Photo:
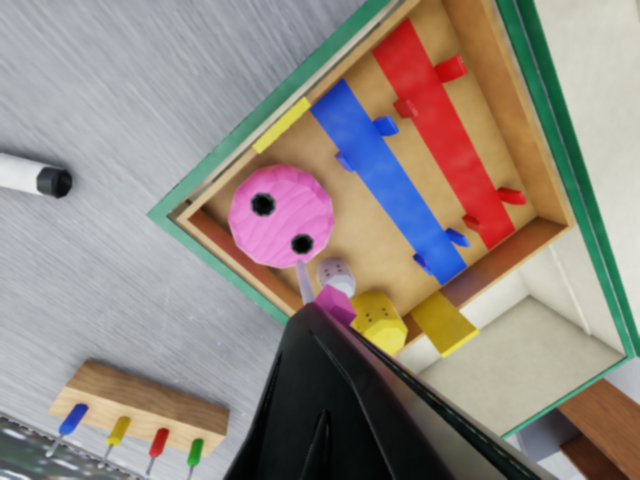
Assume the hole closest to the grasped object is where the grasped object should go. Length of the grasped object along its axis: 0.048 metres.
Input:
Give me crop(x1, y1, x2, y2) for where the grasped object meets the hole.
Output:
crop(240, 200, 350, 310)
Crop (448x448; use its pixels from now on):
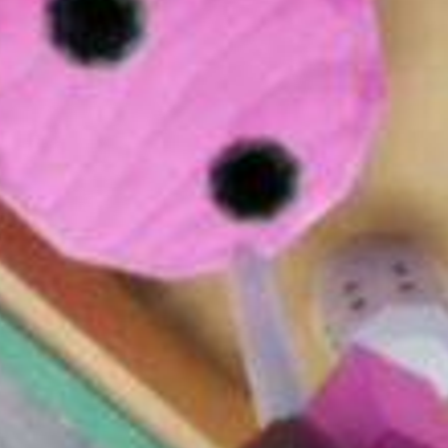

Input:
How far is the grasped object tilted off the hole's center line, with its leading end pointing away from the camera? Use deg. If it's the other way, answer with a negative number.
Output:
1

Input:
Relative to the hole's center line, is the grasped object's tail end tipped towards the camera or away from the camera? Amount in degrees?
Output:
towards, 1°

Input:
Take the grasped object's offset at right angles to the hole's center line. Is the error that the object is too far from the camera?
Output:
Yes

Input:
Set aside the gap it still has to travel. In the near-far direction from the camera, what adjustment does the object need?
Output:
Move it nearer the camera.

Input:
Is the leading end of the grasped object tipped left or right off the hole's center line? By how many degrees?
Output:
left, 2°

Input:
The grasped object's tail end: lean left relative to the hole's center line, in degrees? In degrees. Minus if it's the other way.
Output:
-2

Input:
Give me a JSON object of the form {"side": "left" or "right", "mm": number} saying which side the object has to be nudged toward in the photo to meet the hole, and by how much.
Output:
{"side": "right", "mm": 2.9}

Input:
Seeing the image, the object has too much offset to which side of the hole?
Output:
The left
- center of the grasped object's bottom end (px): (240, 248)
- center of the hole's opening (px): (254, 181)
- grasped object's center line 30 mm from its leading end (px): (284, 415)
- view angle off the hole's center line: 24°
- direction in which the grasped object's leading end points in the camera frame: [-0.19, -0.35, 0.92]
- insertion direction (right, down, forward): [-0.16, -0.38, 0.91]
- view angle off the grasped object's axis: 26°
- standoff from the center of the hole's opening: 8.3 mm
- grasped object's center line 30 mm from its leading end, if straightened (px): (273, 424)
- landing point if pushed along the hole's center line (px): (233, 214)
